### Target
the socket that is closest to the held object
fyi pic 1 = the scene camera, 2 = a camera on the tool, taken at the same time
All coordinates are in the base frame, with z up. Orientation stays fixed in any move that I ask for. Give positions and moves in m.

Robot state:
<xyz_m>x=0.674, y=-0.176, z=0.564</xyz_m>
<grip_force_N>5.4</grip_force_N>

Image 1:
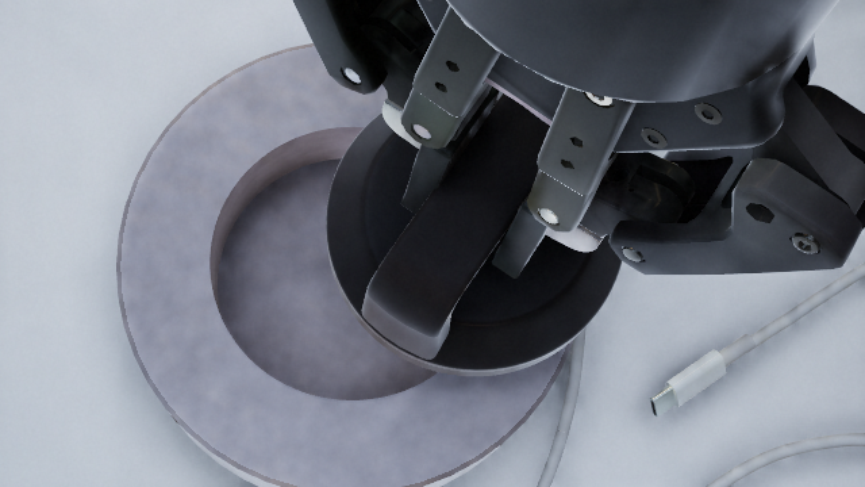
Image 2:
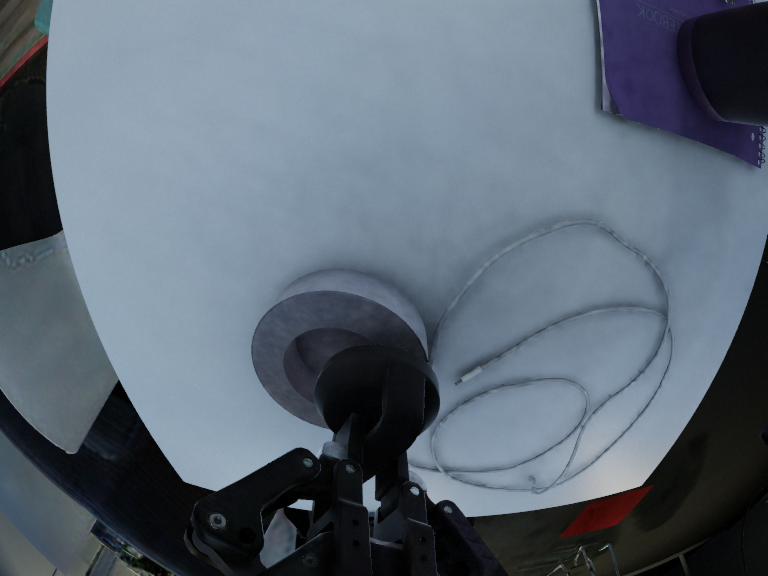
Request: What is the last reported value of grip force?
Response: 5.4 N

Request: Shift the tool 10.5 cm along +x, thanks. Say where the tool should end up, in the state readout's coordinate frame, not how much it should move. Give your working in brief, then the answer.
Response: Now at x=0.674, y=-0.176, z=0.564
Move by x=0.105, y=0.000, z=0.000
x: 0.674 + 0.105 = 0.779
y: -0.176 + 0.000 = -0.176
z: 0.564 + 0.000 = 0.564
Answer: x=0.779, y=-0.176, z=0.564
